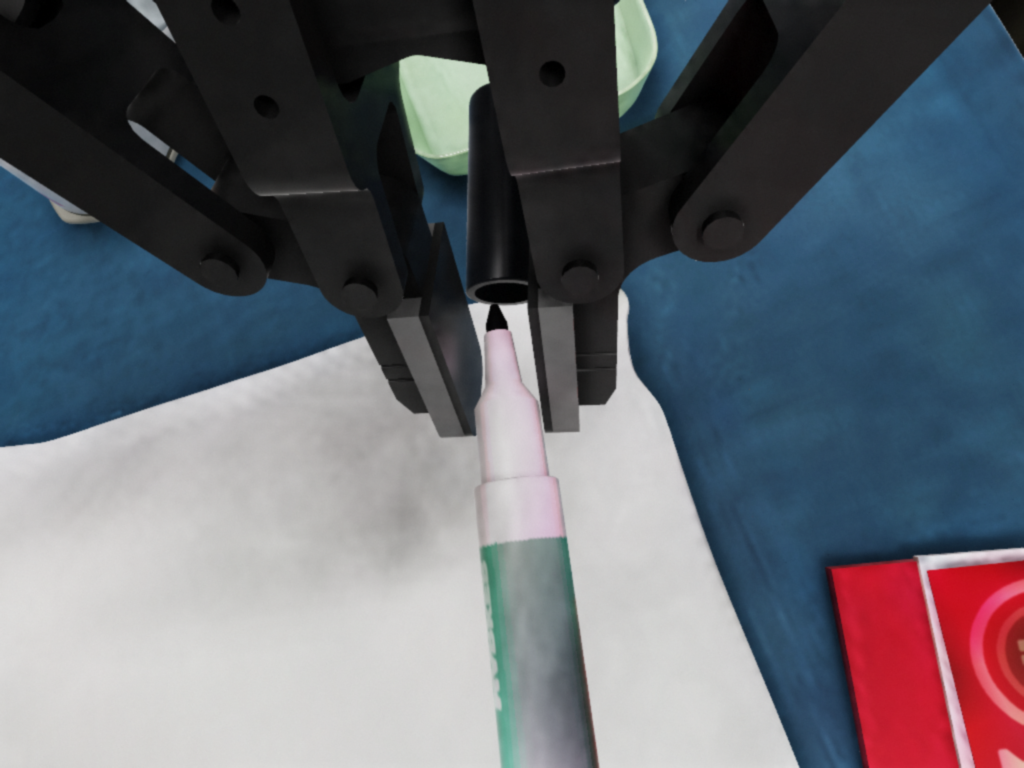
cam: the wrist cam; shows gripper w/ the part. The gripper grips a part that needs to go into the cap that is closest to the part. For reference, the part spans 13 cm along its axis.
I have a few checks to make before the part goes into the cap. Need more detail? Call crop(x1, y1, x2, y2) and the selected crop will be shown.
crop(370, 220, 600, 450)
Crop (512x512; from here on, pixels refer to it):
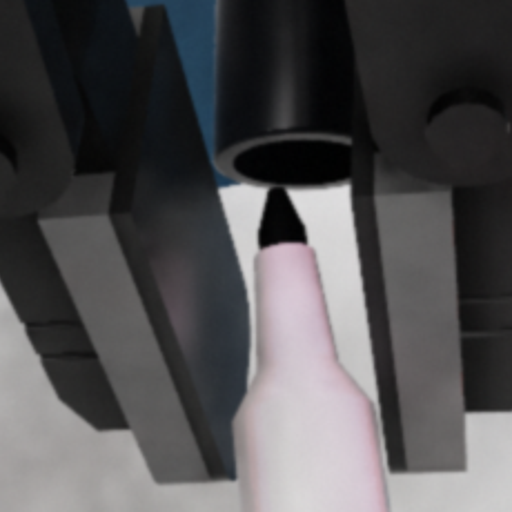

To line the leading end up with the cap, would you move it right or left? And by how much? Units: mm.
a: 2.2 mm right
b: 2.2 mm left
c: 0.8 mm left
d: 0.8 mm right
a

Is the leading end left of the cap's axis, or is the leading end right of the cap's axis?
left

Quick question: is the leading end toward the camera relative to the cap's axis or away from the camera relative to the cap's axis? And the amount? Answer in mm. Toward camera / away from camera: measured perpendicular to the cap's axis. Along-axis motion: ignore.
toward, 6.0 mm

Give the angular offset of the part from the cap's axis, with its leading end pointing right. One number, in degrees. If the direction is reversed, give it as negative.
-6

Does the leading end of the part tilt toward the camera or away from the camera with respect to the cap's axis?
away

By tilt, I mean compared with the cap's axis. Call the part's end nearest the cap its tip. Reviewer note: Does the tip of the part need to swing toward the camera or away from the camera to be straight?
The tip needs to swing 7° toward the camera.
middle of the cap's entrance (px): (301, 163)
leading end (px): (276, 190)
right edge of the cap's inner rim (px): (370, 162)
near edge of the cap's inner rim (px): (302, 139)
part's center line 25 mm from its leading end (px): (311, 475)
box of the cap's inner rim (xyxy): [232, 139, 370, 185]
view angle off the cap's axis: 71 deg
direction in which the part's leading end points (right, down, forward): [-0.12, -0.94, 0.31]
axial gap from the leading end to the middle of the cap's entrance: 4.5 mm
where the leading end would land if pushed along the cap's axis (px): (276, 140)
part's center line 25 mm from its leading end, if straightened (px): (281, 483)
